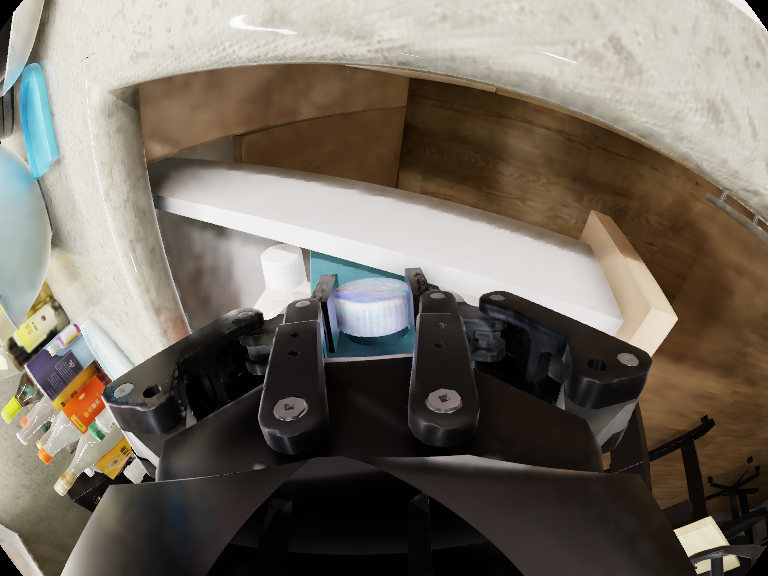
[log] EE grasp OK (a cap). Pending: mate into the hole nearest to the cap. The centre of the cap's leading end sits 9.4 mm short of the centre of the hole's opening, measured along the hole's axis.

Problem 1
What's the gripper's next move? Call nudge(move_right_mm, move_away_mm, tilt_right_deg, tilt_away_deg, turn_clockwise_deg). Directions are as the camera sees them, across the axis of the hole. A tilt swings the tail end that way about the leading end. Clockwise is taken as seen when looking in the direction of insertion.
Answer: nudge(0.3, 10.3, 3, -15, 0)

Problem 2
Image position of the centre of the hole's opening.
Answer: (374, 320)

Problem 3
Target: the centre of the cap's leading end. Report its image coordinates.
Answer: (374, 319)

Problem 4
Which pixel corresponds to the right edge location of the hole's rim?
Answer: (411, 319)

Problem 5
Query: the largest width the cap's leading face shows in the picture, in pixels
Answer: 76 px

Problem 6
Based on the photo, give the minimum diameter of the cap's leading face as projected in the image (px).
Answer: 32 px

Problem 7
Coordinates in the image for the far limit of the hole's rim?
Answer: (374, 299)

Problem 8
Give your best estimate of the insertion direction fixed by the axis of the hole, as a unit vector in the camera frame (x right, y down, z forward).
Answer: [0.00, 0.82, 0.57]

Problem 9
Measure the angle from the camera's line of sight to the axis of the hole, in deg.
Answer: 49.6°

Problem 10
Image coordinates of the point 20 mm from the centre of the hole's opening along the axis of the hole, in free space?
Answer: (374, 285)

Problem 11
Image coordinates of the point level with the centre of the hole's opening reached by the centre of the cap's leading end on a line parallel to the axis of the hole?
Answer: (374, 335)

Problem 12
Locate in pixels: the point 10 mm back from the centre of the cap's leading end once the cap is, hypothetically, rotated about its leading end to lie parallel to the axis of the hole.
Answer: (373, 300)

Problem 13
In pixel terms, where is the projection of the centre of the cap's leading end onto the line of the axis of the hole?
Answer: (374, 304)

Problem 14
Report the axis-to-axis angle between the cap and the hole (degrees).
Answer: 15.7°
